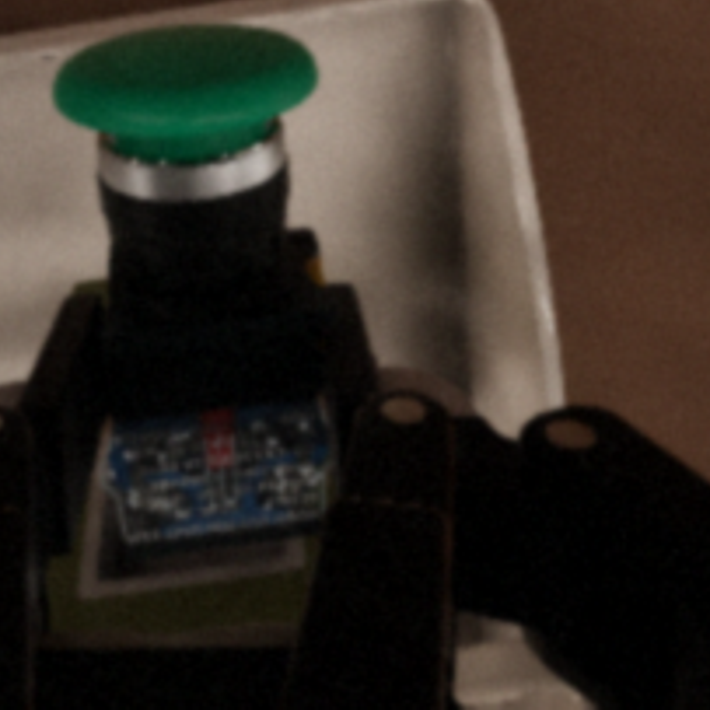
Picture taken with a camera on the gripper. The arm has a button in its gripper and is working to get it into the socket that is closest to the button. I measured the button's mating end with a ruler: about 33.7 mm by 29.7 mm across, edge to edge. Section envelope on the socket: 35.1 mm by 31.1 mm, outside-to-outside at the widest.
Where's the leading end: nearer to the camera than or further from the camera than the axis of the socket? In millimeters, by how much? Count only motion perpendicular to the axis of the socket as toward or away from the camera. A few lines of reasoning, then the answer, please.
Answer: Leading end at (219, 481), socket at (191, 494)
Gap along the axis ≈ 19.0 mm
Pushed straight in, it lands at (236, 553)
Its miss has a component of 69.9 px nearer to the camera
Scale that way ≈ 4.65 px/mm
Offset = 69.9 / 4.65 = 15.0 mm
=> 15.0 mm nearer

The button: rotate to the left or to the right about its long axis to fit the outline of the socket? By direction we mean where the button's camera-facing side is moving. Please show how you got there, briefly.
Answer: Across its leading end, its midline runs from (127, 494) to (310, 469)
Matched to the socket, that would run from (127, 488) to (311, 475)
So it's rolled about 5° to the right
=> Left

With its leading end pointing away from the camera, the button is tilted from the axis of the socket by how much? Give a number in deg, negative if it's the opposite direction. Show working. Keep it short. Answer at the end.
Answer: If it were straight, the button would be seen about 40° from end-on
It's seen about 49° from end-on
Its rear end leans 49 - 40 = 9° further from the camera, so its leading end points nearer to the camera
=> -9

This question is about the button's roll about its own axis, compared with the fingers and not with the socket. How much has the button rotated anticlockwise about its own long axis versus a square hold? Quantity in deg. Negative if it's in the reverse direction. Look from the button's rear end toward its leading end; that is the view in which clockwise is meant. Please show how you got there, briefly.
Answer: Across its leading end, its midline runs from (127, 494) to (310, 469)
Square in the fingers, that would run from (127, 486) to (311, 477)
So it's rolled about 7° anticlockwise
=> +7

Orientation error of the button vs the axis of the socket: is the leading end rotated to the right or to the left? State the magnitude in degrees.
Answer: 7° left

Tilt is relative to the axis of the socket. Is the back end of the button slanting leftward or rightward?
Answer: It slants rightward.

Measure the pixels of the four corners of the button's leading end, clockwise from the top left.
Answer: (127, 436), (296, 415), (327, 534), (126, 562)

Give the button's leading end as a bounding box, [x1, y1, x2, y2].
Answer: [126, 415, 327, 562]

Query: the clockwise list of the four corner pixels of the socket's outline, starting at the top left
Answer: (110, 442), (274, 418), (287, 556), (95, 583)

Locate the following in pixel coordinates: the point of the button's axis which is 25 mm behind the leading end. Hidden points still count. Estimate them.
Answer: (209, 357)

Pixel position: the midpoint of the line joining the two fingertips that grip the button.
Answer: (212, 338)
